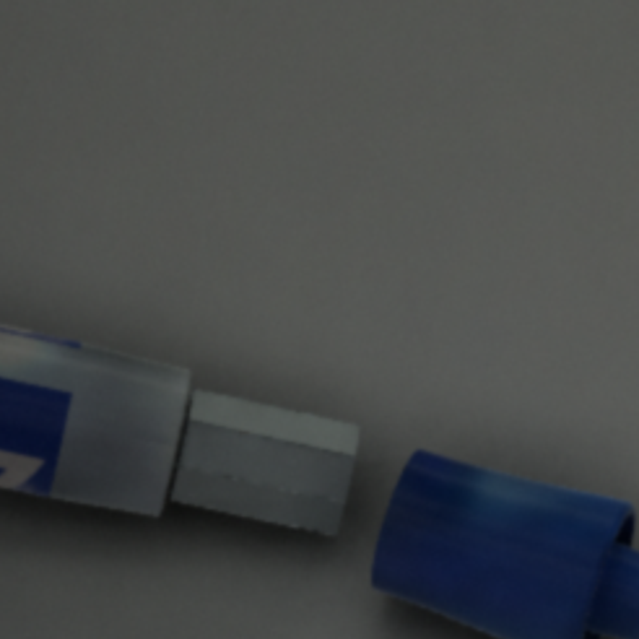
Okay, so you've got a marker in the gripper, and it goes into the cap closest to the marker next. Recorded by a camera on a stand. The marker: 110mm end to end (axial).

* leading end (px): (346, 480)
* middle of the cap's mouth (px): (397, 519)
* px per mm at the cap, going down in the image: 9.4
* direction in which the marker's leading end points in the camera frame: [0.97, 0.21, 0.14]
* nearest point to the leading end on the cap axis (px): (330, 497)
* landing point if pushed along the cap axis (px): (413, 502)
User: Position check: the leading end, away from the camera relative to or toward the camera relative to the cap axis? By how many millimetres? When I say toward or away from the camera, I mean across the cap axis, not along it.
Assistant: away, 6 mm
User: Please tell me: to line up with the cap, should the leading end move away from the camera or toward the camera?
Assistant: toward
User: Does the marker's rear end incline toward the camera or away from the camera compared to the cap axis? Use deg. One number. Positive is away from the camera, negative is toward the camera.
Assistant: -14.3
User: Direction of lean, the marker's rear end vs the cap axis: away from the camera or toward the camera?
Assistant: toward
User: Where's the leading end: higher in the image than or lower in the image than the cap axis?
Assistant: higher
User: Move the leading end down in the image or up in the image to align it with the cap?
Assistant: down
